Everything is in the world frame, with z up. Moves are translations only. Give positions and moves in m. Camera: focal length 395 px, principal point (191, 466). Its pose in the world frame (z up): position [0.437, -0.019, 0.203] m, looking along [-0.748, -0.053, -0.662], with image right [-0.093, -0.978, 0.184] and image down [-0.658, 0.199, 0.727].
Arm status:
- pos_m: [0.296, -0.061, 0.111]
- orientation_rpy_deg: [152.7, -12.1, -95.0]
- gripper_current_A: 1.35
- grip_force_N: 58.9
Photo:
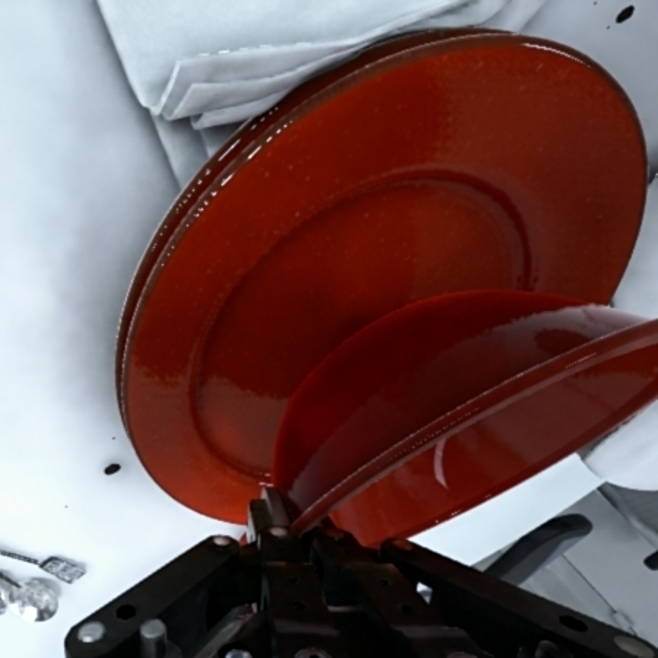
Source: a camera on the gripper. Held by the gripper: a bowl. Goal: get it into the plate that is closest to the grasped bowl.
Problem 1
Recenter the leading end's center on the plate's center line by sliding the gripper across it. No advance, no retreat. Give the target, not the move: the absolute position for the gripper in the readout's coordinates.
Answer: [0.280, -0.070, 0.111]
